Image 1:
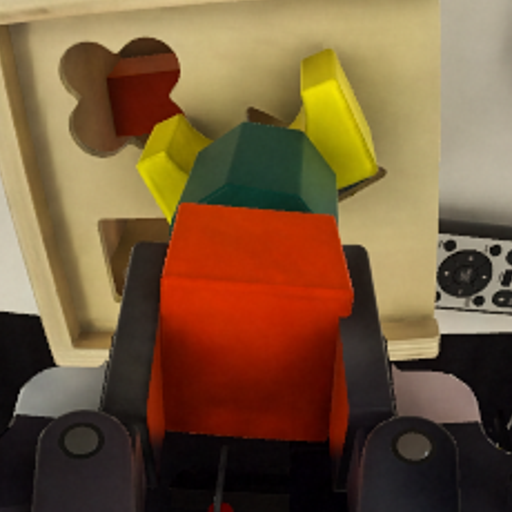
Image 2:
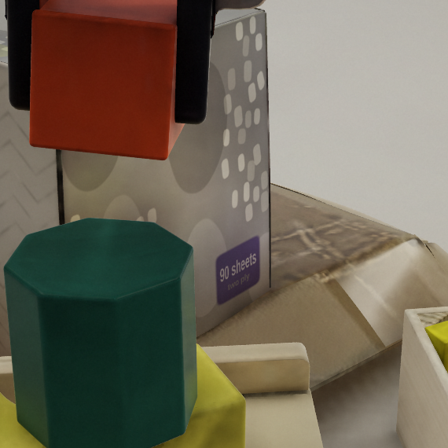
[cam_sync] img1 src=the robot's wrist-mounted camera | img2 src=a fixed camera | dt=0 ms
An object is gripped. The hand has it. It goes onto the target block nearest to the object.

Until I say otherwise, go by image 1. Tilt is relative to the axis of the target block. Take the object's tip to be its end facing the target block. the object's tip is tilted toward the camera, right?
no
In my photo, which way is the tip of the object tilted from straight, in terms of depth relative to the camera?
Away from the camera
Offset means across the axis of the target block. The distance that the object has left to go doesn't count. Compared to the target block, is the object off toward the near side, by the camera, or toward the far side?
Toward the near side, 12.3 mm.
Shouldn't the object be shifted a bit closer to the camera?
No
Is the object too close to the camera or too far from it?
Too close
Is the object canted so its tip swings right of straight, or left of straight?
Left
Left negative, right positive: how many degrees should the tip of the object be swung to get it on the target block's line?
3°
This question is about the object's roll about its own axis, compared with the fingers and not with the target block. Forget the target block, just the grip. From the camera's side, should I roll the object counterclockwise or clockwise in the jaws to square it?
counterclockwise
